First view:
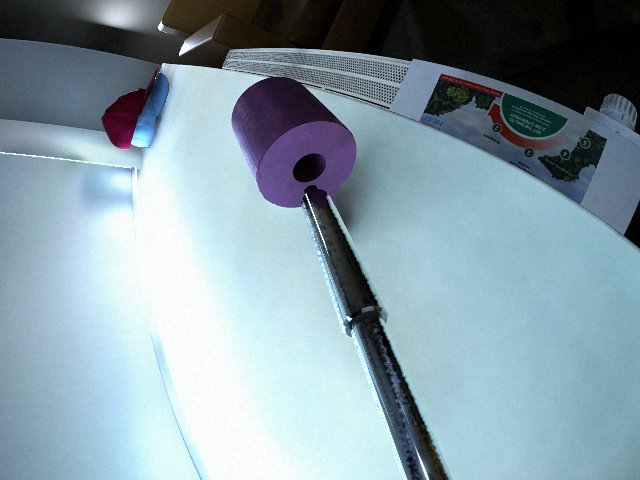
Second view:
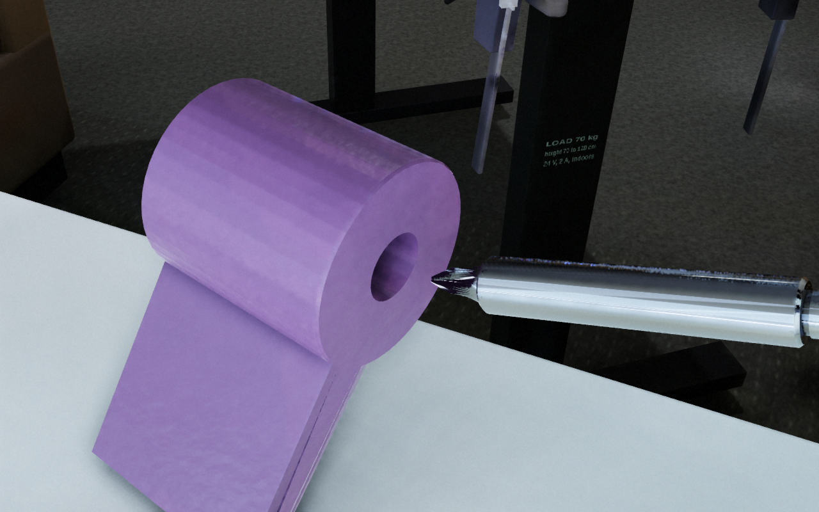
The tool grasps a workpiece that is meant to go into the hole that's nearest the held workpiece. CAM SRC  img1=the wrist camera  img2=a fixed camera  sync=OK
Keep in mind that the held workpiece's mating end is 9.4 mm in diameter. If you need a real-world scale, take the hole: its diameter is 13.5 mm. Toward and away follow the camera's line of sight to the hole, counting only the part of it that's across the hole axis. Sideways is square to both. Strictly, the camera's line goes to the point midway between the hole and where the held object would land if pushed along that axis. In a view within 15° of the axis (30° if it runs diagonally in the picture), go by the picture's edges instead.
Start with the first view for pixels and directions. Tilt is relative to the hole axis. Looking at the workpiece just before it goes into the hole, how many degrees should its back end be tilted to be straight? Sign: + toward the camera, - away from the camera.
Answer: -21°
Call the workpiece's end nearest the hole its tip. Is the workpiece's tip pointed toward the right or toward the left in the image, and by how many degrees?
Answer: Toward the right, 4°
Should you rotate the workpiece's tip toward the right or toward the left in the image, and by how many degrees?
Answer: Toward the left, 4°
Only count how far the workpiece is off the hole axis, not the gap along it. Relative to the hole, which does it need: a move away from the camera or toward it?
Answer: away
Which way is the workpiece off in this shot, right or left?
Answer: It's off to the left.
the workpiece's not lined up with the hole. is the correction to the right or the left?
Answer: to the right
